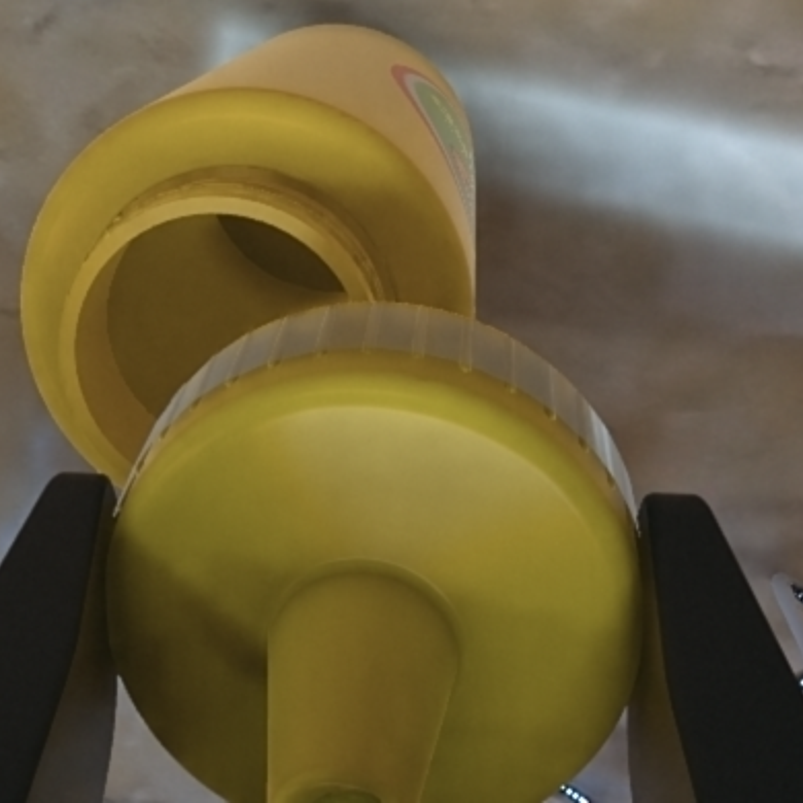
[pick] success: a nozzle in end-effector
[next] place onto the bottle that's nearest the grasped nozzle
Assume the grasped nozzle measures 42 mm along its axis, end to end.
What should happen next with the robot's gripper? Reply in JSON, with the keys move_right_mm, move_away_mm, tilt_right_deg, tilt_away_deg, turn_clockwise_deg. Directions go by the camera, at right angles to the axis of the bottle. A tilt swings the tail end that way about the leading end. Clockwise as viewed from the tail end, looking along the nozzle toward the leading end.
{"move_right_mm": -17.8, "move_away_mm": -1.9, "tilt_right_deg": -1, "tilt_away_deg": -6, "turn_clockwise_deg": 0}
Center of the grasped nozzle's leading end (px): (380, 532)
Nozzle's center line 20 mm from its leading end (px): (360, 672)
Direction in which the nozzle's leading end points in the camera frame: [0.15, -0.36, 0.92]
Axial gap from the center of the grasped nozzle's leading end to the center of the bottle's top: 22.6 mm
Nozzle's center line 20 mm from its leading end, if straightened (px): (363, 643)
